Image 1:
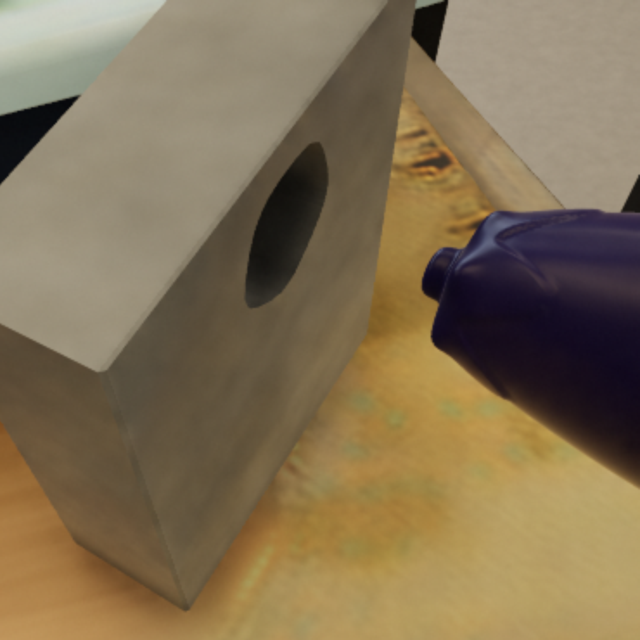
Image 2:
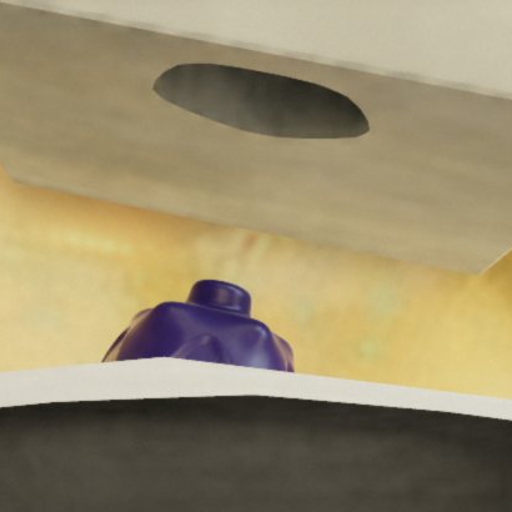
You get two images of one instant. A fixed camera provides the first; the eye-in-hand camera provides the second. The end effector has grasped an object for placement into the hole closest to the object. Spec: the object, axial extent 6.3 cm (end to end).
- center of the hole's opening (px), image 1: [287, 229]
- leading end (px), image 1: [427, 268]
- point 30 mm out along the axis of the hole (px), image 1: [485, 300]
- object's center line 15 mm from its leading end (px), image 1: [540, 305]
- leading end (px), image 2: [224, 283]
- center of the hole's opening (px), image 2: [260, 104]
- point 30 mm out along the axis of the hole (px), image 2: [206, 356]
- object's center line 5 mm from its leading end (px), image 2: [214, 325]
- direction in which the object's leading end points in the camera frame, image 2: [0.23, -0.97, 0.05]
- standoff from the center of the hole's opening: 21.5 mm
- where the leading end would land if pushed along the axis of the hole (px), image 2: [263, 100]
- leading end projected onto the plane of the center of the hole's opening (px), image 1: [288, 220]
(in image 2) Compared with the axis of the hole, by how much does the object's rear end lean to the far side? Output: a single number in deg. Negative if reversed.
-3
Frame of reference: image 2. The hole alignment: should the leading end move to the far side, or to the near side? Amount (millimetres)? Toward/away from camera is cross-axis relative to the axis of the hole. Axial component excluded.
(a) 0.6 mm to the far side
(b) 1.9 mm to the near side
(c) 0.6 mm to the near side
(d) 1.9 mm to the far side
d
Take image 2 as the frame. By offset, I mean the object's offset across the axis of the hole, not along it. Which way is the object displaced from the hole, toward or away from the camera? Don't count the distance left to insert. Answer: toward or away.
toward
